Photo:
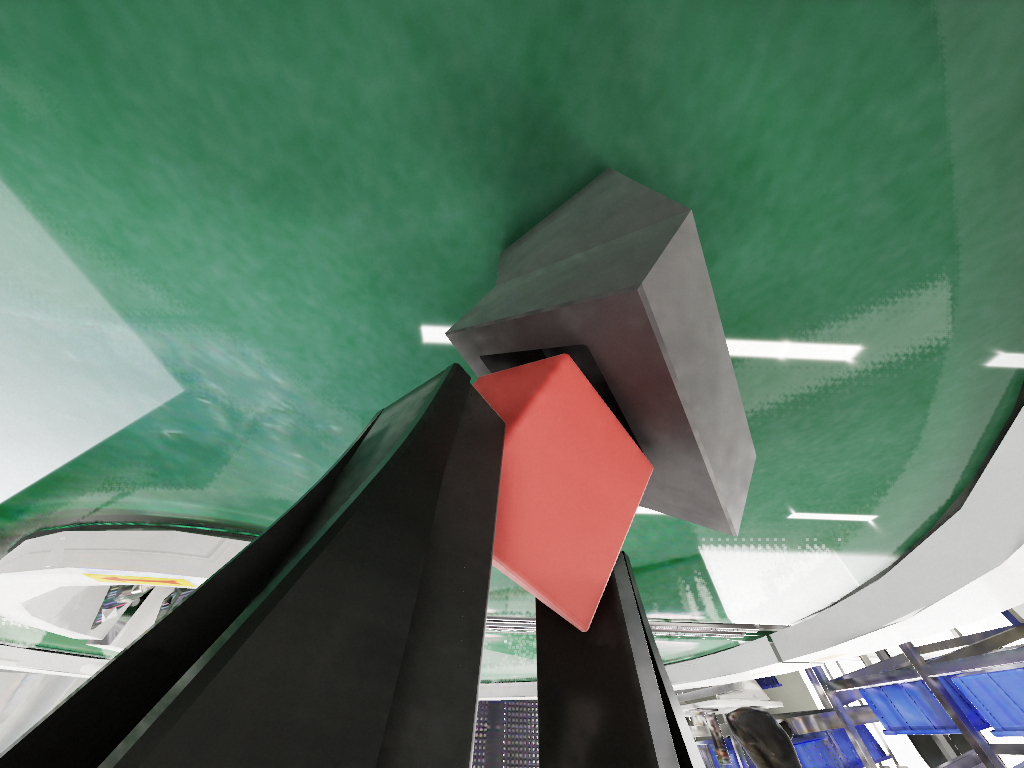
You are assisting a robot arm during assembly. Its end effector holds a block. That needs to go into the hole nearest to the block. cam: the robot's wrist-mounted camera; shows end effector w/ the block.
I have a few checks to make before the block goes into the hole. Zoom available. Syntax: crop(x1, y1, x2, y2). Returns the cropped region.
crop(380, 220, 710, 550)
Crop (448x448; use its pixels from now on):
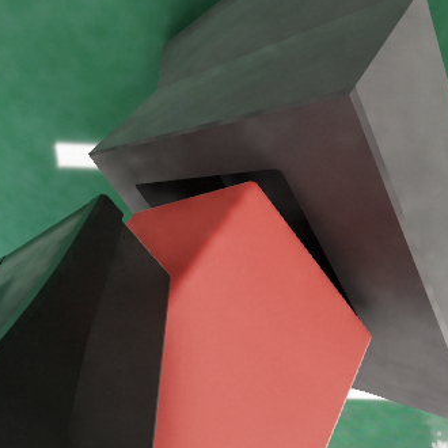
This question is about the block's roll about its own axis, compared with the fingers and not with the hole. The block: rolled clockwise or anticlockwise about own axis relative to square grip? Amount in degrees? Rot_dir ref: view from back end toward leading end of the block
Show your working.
Across its leading end, its midline runs from [183, 197] to [291, 326]
Square in the fingers, that would run from [188, 196] to [285, 325]
So it's rolled about 5° anticlockwise
=> 5° anticlockwise
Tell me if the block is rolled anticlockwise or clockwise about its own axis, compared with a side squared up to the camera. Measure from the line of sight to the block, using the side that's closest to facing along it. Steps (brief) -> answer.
Across its leading end, its midline runs from [183, 197] to [291, 326]
Square to the camera, that would run from [164, 216] to [325, 321]
So it's rolled about 33° clockwise
=> clockwise
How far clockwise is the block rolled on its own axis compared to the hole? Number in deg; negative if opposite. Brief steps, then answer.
Across its leading end, its midline runs from [183, 197] to [291, 326]
Matched to the hole, that would run from [193, 195] to [280, 324]
So it's rolled about 9° anticlockwise
=> -9
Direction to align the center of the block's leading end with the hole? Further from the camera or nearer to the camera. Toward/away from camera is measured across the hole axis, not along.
further
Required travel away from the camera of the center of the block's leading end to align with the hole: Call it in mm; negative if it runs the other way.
1.7
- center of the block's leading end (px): [241, 266]
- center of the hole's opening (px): [240, 251]
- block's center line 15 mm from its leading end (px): [199, 332]
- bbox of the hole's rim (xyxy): [133, 168, 363, 327]
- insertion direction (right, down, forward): [0.56, -0.69, 0.47]
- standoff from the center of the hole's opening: 3.6 mm
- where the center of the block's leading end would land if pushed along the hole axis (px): [250, 252]
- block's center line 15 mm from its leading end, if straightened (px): [198, 331]
